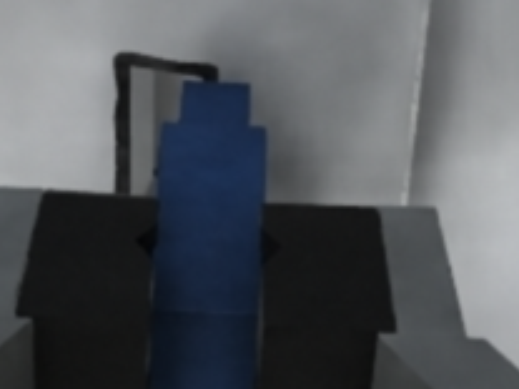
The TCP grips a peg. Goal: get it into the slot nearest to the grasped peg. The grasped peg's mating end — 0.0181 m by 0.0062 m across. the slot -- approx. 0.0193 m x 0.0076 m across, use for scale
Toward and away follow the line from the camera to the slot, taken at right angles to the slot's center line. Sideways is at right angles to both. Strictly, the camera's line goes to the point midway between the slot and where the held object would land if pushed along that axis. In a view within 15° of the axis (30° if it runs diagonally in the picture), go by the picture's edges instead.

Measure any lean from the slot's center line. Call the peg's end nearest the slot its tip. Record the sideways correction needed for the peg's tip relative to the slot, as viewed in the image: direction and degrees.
Right, 12°

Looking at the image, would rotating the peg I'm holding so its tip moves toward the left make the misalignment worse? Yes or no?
Yes

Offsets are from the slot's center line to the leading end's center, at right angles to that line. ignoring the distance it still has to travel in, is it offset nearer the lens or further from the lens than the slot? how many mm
nearer the lens, 3 mm

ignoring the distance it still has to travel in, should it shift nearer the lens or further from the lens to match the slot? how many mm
further from the lens, 3 mm

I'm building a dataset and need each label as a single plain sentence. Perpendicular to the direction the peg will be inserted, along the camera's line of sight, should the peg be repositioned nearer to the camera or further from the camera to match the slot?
It should be repositioned further from the camera.

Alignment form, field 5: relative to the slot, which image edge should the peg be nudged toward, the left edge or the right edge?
Left edge

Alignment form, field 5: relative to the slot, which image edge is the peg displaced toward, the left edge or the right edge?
Right edge

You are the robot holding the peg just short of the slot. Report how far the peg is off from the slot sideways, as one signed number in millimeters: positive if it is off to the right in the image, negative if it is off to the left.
+4 mm
